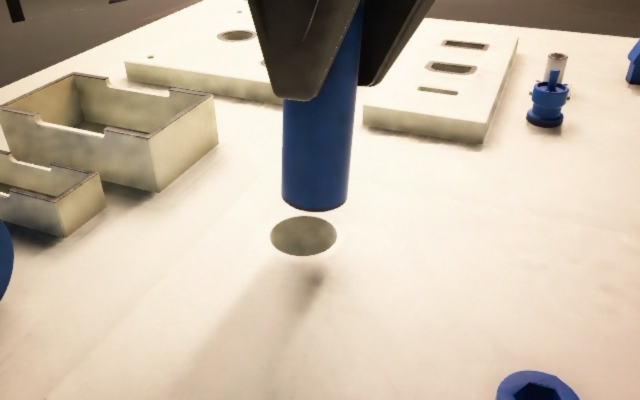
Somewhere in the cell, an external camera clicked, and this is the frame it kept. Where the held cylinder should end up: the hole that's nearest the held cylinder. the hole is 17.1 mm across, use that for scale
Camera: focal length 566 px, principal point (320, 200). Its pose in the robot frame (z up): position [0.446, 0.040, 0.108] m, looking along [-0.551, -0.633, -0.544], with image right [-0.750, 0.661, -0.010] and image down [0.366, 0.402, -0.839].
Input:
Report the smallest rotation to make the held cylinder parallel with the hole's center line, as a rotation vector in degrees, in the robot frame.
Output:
[0, 4, 0]
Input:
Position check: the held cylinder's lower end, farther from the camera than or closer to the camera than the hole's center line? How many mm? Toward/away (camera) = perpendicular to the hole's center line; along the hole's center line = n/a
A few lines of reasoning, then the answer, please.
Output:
Lower end at (314, 196), hole at (303, 234)
Gap along the axis ≈ 14.3 mm
Pushed straight in, it lands at (315, 243)
Its miss has a component of 9.3 px closer to the camera
Scale that way ≈ 2.35 px/mm
Offset = 9.3 / 2.35 = 4.0 mm
Answer: 4.0 mm closer
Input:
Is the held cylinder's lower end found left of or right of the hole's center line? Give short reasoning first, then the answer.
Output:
Lower end at (314, 196), hole at (303, 234)
Gap along the axis ≈ 14.3 mm
Pushed straight in, it lands at (315, 243)
Its miss has a component of 11.3 px right
Scale that way ≈ 3.91 px/mm
Offset = 11.3 / 3.91 = 2.9 mm
Answer: right
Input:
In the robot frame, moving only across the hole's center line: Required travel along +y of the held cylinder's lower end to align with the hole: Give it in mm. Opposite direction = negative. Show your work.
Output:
Move right ≈ -2.9 mm, along [-0.77, 0.64, 0.00]
Move farther from the camera ≈ 4.0 mm, along [-0.64, -0.77, 0.00]
y: -2.9 × 0.64 + 4.0 × -0.77 = -4.9 mm
Answer: -4.9
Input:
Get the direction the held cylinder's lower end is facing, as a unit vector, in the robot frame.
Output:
[0.08, 0.00, -1.00]
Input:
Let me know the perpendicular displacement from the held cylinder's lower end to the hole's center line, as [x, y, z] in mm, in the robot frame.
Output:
[-0.3, -4.9, 0.0]
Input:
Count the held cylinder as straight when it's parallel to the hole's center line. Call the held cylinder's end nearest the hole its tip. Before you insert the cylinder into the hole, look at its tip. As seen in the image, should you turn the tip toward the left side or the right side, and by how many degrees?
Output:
The right side, 4 degrees
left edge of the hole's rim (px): (270, 235)
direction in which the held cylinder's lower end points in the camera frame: [-0.05, 0.86, 0.50]
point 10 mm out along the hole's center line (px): (302, 202)
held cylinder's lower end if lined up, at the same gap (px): (302, 187)
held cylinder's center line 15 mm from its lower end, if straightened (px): (313, 140)
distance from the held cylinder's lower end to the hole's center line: 4.9 mm
